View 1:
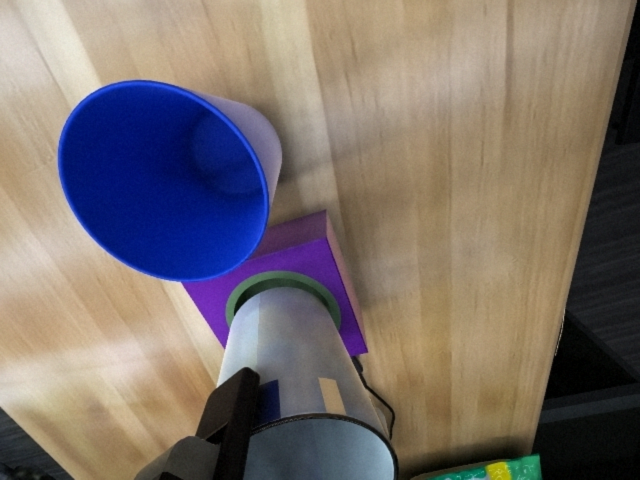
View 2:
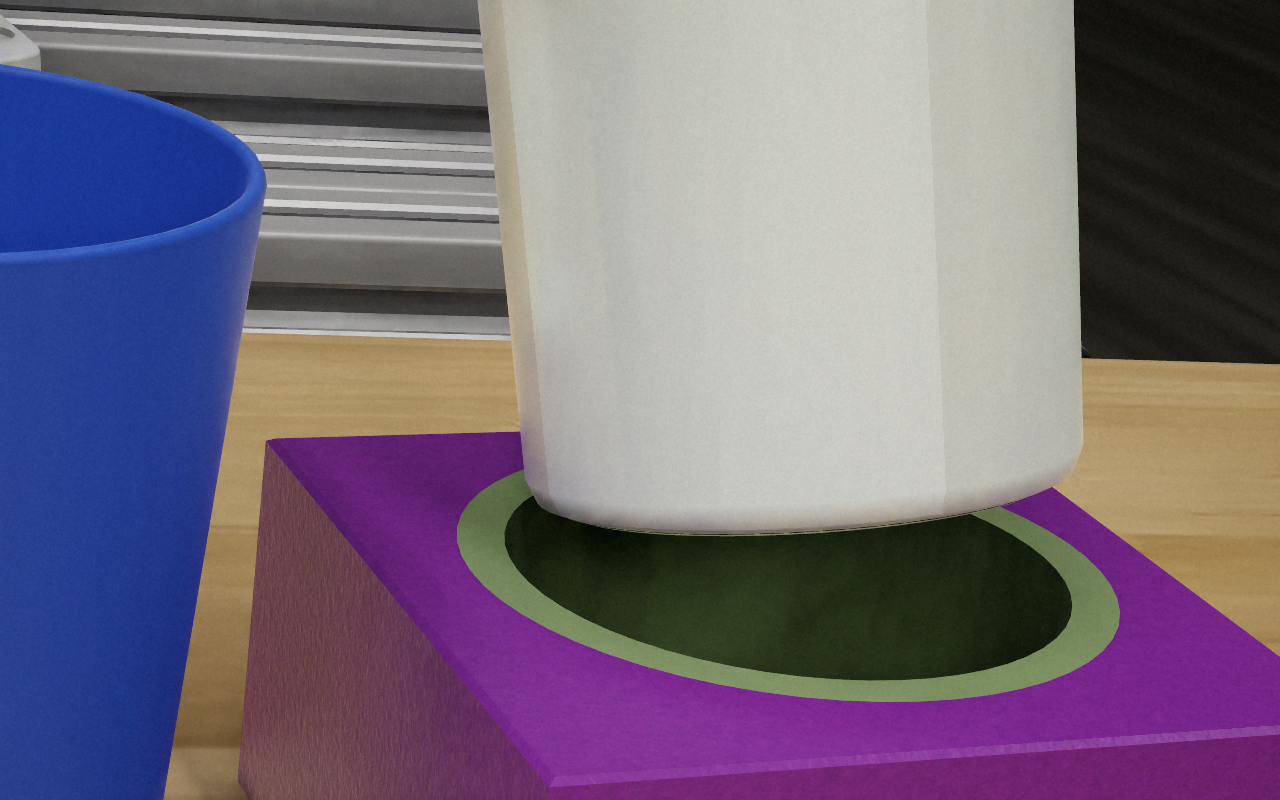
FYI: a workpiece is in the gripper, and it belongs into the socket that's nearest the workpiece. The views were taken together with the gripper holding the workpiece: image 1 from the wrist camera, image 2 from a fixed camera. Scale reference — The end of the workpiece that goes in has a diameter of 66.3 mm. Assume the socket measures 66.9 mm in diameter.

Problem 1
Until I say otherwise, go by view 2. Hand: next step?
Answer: Tilt the workpiece's rear end 11° right and 10° to the near side, pivoting on its leading end. Shift the workpiece 0.8 mm left and 0.5 mm to the near side. Then slide it straight in.
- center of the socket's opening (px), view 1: [283, 319]
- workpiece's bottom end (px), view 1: [282, 330]
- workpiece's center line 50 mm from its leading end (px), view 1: [288, 388]
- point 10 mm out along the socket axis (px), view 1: [281, 330]
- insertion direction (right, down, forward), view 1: [0.02, -0.44, 0.90]
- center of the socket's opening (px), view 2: [788, 563]
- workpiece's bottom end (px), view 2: [804, 490]
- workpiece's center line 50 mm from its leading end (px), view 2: [778, 61]
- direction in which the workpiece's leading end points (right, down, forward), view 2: [0.07, 0.99, 0.13]
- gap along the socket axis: 9.0 mm
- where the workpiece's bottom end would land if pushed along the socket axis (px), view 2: [794, 562]
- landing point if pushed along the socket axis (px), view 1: [284, 320]
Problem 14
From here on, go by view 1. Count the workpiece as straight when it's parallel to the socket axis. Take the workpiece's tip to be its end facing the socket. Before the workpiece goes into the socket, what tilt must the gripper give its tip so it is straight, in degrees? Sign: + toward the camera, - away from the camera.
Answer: +12°
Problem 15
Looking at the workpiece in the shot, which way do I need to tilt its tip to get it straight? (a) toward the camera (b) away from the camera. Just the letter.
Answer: a
